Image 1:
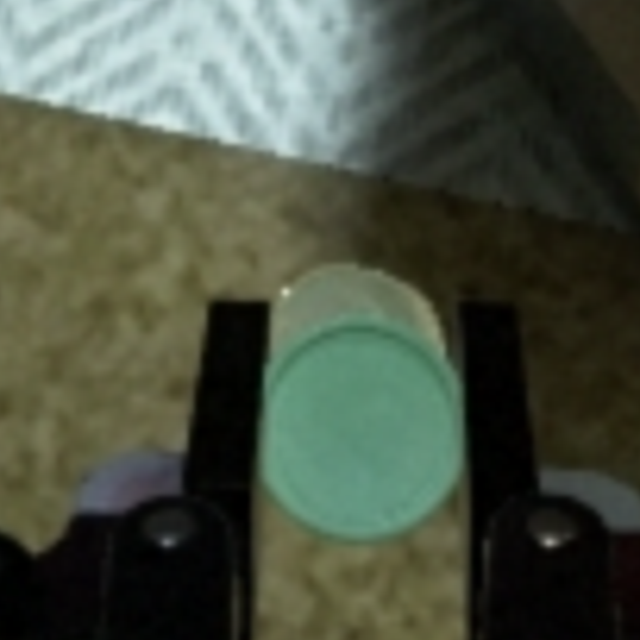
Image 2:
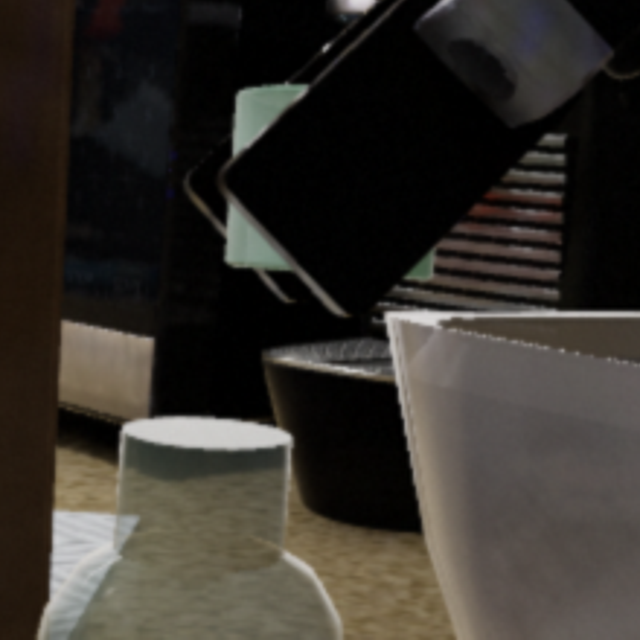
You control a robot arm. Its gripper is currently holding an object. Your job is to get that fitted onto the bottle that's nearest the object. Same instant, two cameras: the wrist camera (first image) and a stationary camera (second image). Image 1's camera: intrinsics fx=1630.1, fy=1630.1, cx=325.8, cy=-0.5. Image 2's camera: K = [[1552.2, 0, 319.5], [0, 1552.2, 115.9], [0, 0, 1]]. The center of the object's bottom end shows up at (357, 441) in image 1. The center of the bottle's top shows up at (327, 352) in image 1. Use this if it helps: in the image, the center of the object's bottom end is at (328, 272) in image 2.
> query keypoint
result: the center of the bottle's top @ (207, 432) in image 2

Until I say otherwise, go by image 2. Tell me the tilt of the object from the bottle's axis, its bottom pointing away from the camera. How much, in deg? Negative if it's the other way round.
-5
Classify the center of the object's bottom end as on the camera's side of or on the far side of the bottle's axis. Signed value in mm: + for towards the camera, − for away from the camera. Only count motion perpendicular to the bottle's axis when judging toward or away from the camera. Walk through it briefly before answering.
Bottom at (328, 272), bottle at (207, 432)
Gap along the axis ≈ 18.1 mm
Pushed straight on, it lands at (318, 427)
Its miss has a component of 12.0 px away from the camera
Scale that way ≈ 1.52 px/mm
Offset = 12.0 / 1.52 = 7.9 mm
So: -7.9
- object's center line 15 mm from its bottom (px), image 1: (359, 429)
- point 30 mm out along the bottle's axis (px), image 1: (307, 311)
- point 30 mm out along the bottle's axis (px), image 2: (225, 164)
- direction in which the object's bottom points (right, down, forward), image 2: [-0.07, 0.99, -0.11]
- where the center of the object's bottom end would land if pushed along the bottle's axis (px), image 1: (366, 456)
